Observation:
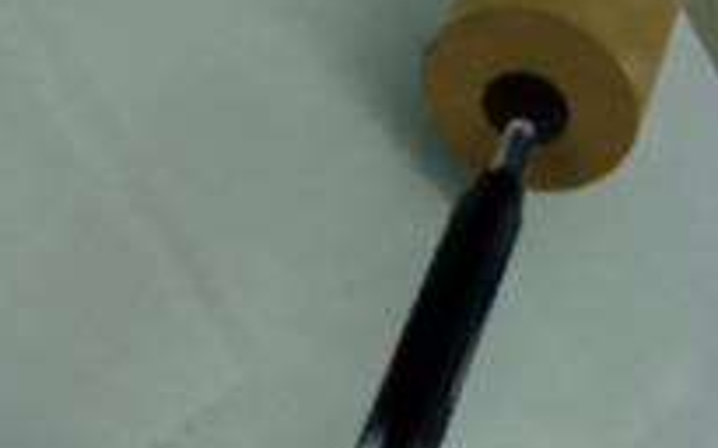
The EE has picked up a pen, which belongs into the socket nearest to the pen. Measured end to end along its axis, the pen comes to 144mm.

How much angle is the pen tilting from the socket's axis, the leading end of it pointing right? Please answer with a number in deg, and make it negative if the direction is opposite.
-1
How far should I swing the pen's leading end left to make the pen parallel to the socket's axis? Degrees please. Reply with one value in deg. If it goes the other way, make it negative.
-1
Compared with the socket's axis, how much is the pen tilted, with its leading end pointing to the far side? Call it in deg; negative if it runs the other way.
1
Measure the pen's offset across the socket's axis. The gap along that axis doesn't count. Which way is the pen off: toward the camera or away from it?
Toward the camera, 1.7 mm.
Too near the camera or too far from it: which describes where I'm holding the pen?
Too near the camera.
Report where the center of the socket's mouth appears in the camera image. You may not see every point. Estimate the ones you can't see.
[525, 110]
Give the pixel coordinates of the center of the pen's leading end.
[520, 131]
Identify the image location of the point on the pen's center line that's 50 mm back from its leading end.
[412, 412]
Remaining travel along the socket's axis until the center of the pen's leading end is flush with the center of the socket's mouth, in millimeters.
5.7 mm
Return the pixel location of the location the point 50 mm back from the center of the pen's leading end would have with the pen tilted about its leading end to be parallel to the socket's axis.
[407, 412]
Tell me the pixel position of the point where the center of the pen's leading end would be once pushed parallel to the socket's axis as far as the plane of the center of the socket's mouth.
[532, 104]
